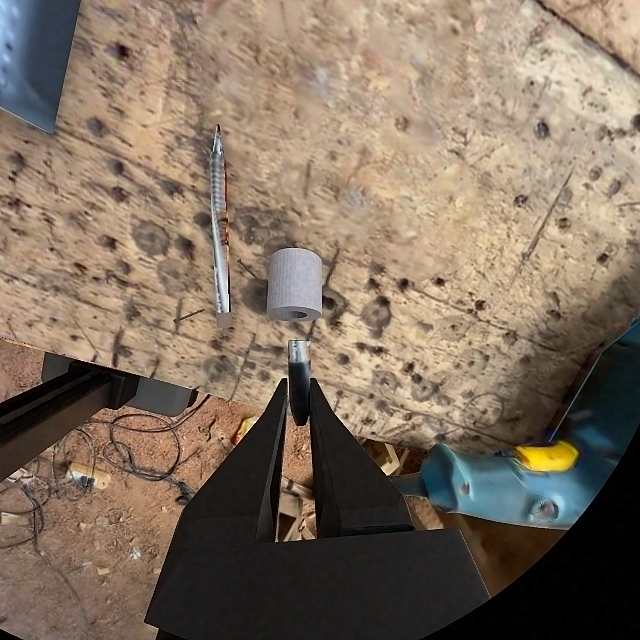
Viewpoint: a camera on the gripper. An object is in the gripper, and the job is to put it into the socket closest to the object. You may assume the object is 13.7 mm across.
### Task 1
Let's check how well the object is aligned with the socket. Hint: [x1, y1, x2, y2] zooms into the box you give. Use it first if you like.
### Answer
[220, 270, 380, 430]
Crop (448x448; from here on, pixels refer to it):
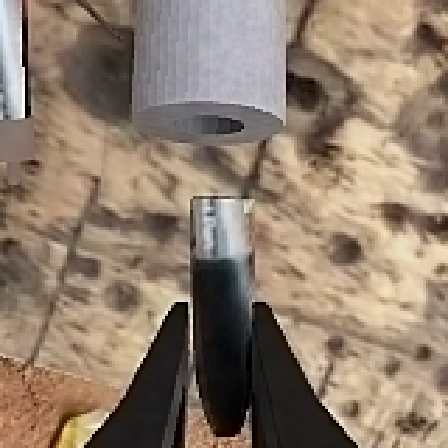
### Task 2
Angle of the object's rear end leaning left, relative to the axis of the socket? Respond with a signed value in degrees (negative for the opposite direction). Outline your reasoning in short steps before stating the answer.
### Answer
Leading end at (223, 196)
30 mm back along its center line: (222, 341)
If it were straight, that would be at (220, 346)
The difference has a component of 3.0 px right
At about 4.93 px/mm, that's 3.0 / 4.93 = 0.6 mm
Its rear end leans asin(0.6 / 30) = 1° that way, so its leading end points left
Answer: -1
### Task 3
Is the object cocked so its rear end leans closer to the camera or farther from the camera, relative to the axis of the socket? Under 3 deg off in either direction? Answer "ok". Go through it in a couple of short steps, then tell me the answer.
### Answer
If it were straight, the object would be seen about 80° from end-on
It's seen about 92° from end-on
Its rear end leans 92 - 80 = 12° farther from the camera, so its leading end points closer to the camera
Answer: farther
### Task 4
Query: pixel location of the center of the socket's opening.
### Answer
(208, 125)
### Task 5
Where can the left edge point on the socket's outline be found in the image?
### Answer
(172, 124)
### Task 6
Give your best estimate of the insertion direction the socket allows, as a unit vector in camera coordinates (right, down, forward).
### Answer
[0.00, -0.96, 0.26]
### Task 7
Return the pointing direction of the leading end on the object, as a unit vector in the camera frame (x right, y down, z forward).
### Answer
[0.00, -1.00, 0.07]
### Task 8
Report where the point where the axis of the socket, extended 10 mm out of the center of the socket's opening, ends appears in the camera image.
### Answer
(207, 172)
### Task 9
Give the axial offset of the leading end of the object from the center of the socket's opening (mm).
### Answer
14.6
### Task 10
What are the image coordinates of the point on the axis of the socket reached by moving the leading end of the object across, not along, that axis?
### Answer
(206, 193)
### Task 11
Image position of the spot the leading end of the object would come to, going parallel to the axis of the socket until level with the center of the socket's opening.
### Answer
(224, 130)
